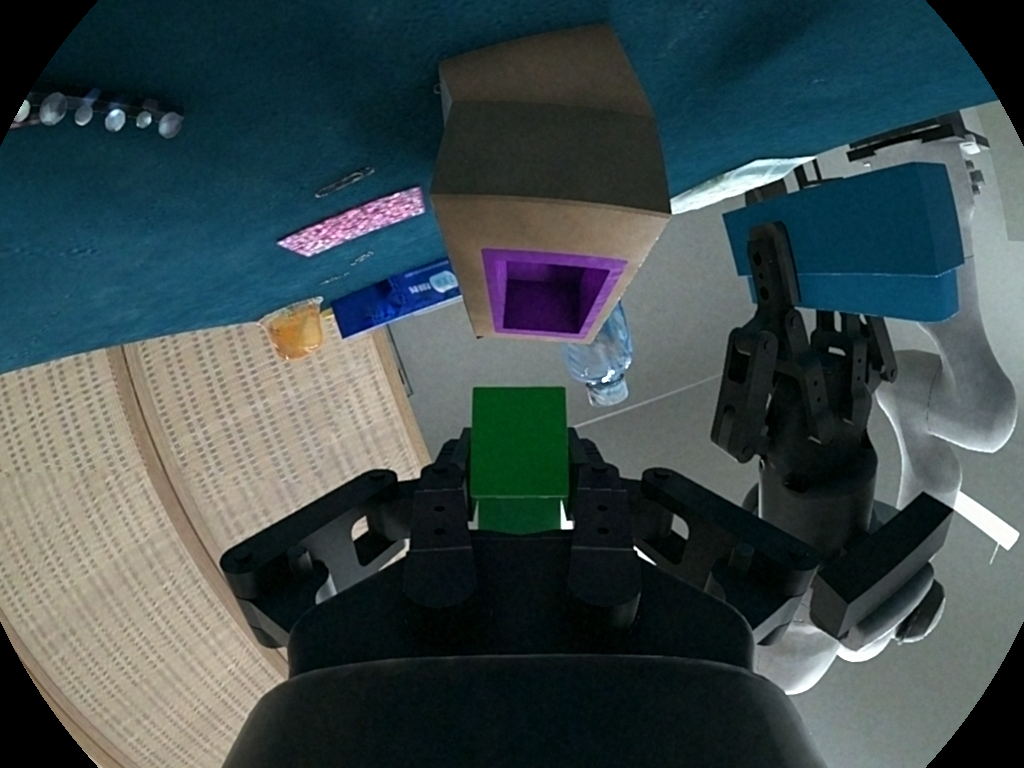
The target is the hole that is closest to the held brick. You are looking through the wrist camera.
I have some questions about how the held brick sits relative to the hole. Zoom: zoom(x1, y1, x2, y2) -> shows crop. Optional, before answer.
zoom(330, 190, 740, 600)
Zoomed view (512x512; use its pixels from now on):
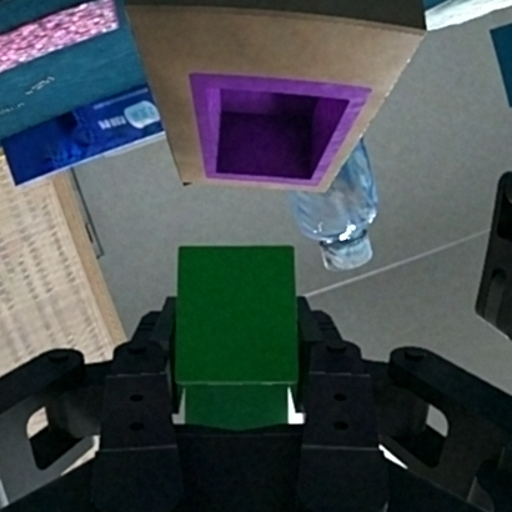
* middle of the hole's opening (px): (269, 143)
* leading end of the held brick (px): (235, 273)
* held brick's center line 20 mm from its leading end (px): (236, 335)
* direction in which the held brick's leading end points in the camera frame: [0.00, -0.95, 0.30]
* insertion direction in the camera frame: [0.07, -0.98, 0.18]
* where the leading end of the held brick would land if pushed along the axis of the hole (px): (244, 159)
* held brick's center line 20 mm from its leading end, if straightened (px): (231, 335)
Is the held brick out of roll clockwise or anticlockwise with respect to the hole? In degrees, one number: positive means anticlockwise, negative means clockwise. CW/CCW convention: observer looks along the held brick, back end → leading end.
+1
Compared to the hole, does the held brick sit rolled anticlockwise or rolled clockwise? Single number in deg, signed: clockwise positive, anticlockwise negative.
-1
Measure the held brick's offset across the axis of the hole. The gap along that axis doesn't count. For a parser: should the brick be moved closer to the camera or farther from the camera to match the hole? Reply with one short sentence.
It should be moved closer to the camera.
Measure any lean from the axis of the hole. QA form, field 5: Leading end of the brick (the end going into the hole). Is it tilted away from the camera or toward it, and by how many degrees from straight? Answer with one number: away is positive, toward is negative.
7°
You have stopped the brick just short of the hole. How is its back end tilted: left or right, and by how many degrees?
Right, 5°
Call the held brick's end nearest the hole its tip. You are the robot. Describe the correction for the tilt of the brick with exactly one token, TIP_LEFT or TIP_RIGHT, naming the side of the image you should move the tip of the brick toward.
TIP_RIGHT
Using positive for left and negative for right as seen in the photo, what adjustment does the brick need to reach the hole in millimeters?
-8.0 mm
